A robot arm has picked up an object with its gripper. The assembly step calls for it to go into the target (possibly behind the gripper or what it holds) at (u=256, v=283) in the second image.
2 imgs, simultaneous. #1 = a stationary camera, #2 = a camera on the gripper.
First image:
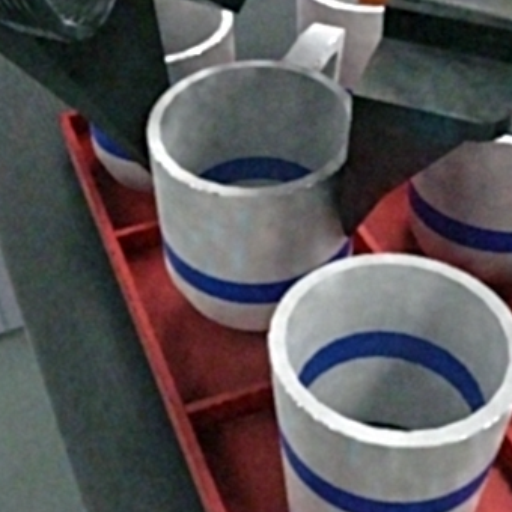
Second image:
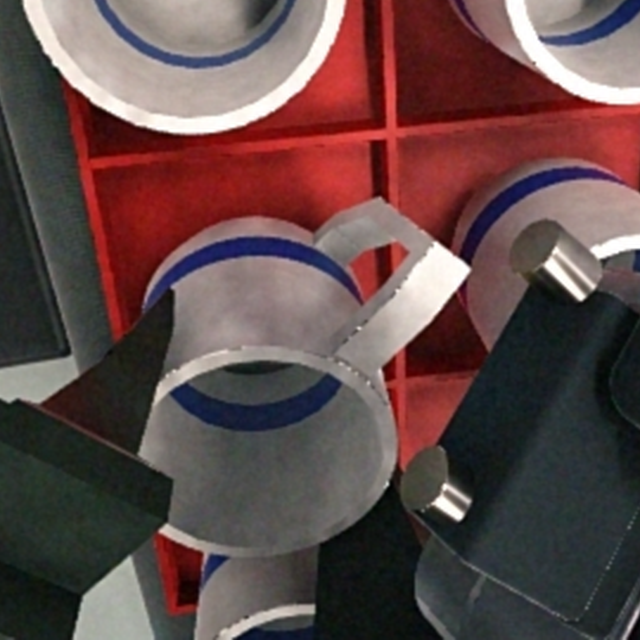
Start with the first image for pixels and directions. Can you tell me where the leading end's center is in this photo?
(258, 268)
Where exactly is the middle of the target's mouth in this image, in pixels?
(260, 278)
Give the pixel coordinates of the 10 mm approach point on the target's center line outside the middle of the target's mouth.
(259, 255)
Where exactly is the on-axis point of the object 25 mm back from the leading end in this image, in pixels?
(256, 211)
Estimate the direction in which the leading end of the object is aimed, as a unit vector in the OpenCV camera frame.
[0.07, 0.69, 0.72]
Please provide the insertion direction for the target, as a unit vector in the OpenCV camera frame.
[0.07, 0.74, 0.67]
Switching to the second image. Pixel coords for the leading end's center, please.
(254, 295)
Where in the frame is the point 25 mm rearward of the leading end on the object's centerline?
(256, 355)
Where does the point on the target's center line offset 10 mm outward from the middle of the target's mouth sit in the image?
(257, 301)
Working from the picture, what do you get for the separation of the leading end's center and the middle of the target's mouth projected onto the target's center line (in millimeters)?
5.4
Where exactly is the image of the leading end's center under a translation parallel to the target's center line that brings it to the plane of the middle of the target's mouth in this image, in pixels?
(253, 286)
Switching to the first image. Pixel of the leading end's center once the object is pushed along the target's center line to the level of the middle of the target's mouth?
(258, 280)
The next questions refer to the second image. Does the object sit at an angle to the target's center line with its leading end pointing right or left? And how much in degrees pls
1 degree right
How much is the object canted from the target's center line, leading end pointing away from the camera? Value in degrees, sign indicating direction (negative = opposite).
-4
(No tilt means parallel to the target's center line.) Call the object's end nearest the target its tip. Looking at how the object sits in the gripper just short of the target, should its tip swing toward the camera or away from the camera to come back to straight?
Its tip should swing 4° away from the camera.
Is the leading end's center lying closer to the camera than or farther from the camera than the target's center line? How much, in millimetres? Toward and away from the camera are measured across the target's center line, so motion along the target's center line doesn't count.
0.8 mm farther
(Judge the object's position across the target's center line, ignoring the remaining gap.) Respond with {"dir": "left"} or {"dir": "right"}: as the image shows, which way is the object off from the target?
{"dir": "left"}
